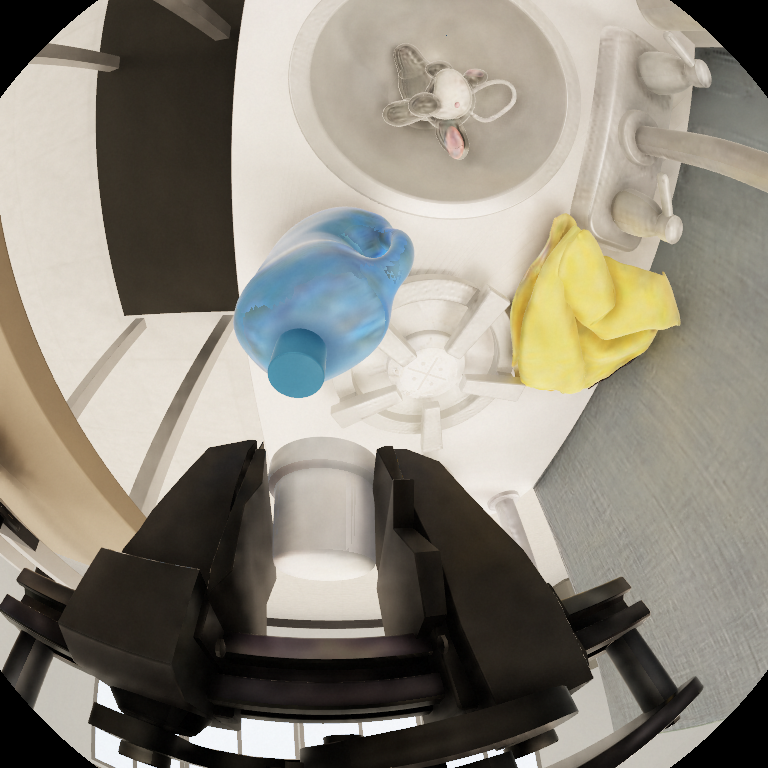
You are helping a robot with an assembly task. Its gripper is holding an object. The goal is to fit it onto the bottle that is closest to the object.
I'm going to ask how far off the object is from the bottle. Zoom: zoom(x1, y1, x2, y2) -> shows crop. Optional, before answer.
zoom(130, 280, 450, 600)
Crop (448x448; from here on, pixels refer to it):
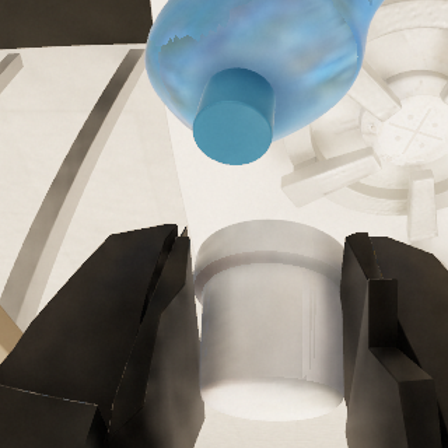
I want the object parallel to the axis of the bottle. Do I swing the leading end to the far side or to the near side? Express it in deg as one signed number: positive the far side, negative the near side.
+2
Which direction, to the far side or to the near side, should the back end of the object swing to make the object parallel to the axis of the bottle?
Near side
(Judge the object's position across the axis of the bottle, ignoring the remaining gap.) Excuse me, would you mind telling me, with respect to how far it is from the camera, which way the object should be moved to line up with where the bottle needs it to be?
Nearer the camera
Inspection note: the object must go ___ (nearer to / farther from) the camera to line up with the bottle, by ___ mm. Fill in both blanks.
Nearer to, 7.4 mm
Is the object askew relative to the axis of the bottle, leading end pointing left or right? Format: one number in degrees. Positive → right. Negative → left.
0
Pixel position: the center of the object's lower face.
(273, 266)
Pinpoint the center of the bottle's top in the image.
(231, 136)
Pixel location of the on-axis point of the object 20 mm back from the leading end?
(271, 381)
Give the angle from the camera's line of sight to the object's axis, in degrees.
56°
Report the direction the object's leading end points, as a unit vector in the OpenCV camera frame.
[-0.08, -0.65, 0.75]
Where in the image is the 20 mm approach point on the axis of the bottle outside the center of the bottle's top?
(217, 215)
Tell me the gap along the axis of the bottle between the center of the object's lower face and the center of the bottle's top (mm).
23.5 mm
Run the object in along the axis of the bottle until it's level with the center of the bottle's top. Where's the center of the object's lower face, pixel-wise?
(277, 170)
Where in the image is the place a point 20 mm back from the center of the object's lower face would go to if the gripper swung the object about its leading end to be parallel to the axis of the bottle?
(271, 380)
